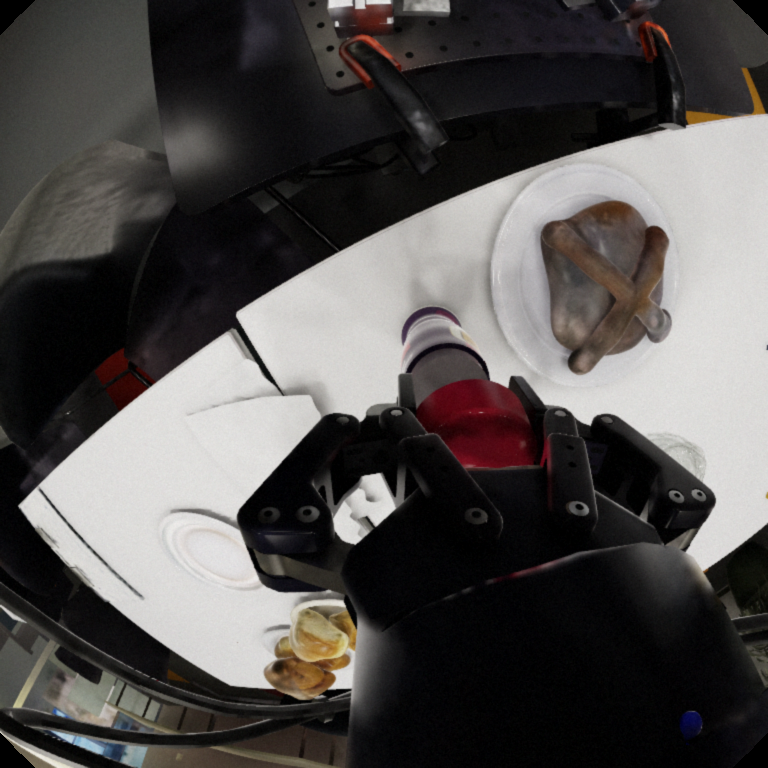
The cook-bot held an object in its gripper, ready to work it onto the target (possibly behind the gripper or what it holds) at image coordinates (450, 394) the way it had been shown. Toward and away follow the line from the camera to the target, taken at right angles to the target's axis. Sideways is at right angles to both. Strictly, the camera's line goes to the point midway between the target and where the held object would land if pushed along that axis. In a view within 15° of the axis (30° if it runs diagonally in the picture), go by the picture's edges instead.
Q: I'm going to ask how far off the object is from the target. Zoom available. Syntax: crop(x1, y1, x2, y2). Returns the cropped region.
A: crop(350, 320, 540, 510)
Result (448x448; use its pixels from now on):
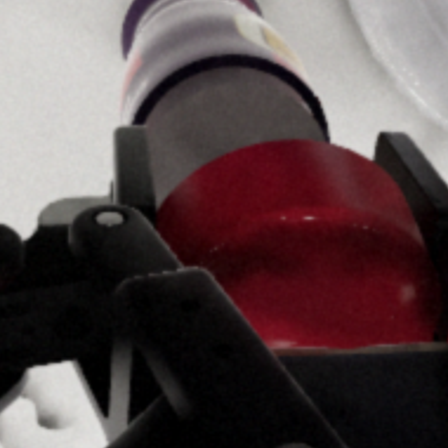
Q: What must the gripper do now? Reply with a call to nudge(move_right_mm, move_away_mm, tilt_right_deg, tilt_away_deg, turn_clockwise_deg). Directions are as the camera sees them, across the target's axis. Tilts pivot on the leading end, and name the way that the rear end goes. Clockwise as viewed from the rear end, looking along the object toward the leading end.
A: nudge(-3.3, -1.7, 3, -7, 0)
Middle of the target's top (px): (235, 174)
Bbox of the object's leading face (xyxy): [141, 138, 412, 356]
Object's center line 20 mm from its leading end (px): (297, 333)
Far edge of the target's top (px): (261, 253)
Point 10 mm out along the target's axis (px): (242, 195)
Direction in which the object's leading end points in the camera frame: [0.04, -0.52, 0.86]
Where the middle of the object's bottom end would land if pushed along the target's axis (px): (252, 176)
